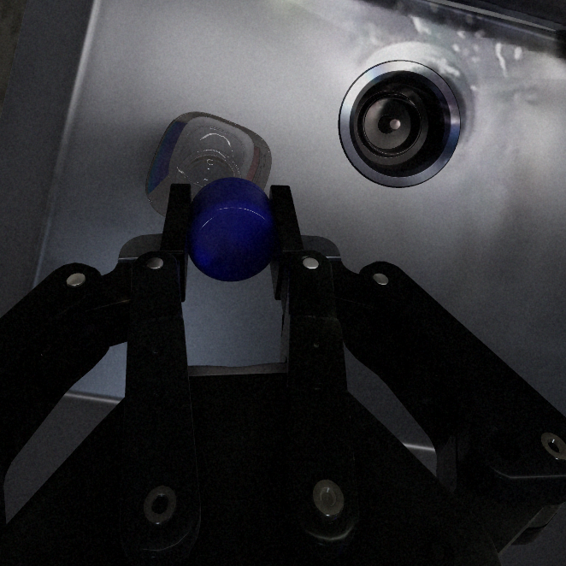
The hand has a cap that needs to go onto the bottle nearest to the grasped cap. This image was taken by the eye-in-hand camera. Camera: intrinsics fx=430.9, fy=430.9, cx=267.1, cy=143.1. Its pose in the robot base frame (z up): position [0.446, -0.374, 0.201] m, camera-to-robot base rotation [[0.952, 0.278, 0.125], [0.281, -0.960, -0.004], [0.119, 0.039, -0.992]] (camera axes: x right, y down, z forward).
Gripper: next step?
Tilt the cap's back end 15° up in the image, pivoting on its leading end. Move the cap 9 mm left and 6 mm up in the image. Then slide it straight on.
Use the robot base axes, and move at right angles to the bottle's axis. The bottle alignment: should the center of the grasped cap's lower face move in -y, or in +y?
+y
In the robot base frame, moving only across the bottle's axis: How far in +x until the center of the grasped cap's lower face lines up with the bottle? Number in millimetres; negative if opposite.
-11
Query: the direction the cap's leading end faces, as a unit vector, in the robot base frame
[-0.07, 0.25, -0.97]
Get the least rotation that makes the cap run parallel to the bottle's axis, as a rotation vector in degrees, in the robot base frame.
[-15, -4, 0]
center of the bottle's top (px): (208, 187)
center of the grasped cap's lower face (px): (230, 215)
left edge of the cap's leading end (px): (188, 216)
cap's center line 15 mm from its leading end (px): (232, 235)
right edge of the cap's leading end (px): (272, 214)
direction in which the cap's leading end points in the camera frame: [-0.11, -0.30, 0.95]
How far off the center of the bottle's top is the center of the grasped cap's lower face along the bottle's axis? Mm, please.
Hard to tell when looking along the axis: probably 27 to 47 mm. A side view would settle it.
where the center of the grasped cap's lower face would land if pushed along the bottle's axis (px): (228, 201)
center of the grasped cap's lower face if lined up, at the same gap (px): (206, 198)
